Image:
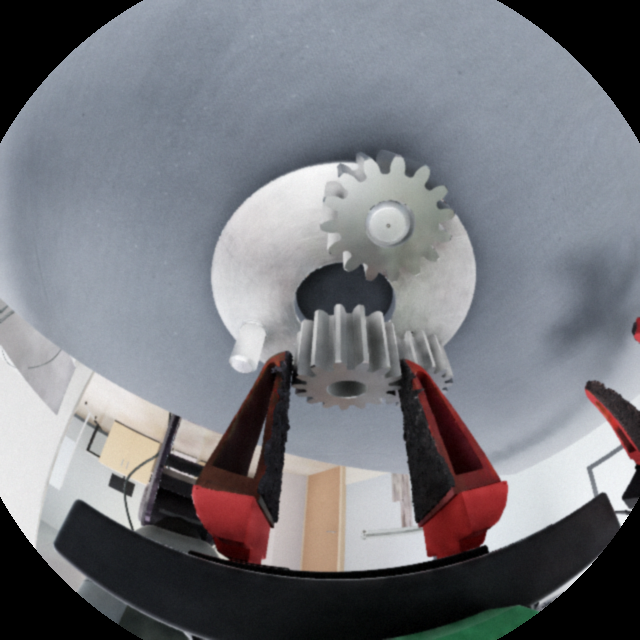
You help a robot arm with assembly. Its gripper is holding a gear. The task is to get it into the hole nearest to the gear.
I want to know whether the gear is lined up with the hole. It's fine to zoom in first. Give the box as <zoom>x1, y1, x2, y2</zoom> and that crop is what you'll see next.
<zoom>260, 180, 480, 400</zoom>
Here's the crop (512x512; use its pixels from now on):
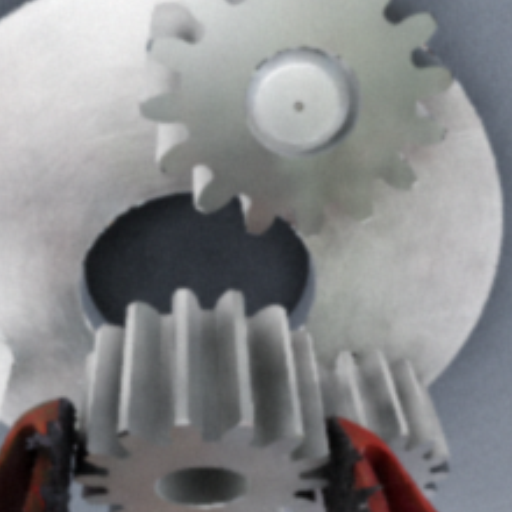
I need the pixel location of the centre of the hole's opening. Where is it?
(198, 297)
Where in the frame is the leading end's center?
(201, 366)
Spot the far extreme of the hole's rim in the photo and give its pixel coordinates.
(201, 379)
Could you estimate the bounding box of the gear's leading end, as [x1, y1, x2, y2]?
[87, 287, 313, 425]
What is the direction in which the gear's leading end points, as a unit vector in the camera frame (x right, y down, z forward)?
[0.05, -0.75, 0.66]
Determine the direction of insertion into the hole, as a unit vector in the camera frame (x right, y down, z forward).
[0.05, -0.67, 0.74]
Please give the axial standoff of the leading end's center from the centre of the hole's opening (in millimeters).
20.6 mm
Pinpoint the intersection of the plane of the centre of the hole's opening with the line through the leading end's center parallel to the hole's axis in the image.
(198, 297)
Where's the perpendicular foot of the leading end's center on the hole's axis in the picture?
(200, 366)
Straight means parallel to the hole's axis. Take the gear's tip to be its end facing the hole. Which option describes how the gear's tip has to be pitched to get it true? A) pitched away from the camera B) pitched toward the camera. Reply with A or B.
A
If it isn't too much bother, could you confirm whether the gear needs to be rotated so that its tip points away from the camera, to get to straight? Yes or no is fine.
Yes
